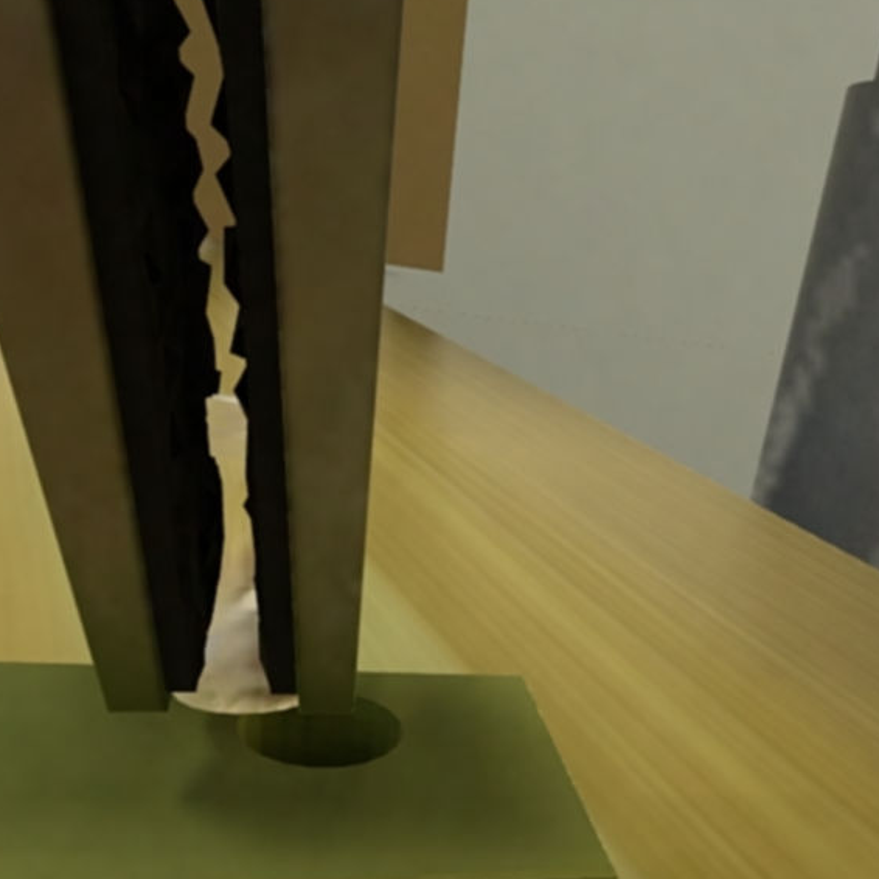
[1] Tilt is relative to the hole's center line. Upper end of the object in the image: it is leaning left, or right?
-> left
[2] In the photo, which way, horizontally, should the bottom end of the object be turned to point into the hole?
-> Left
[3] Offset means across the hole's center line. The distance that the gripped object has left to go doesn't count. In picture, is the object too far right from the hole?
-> No
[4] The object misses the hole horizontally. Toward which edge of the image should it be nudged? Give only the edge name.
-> right
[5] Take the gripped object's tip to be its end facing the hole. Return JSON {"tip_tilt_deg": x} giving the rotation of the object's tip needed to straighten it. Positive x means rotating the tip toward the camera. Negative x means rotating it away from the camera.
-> {"tip_tilt_deg": -6}
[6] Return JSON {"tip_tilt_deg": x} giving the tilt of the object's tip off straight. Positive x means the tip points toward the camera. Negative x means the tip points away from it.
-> {"tip_tilt_deg": 6}
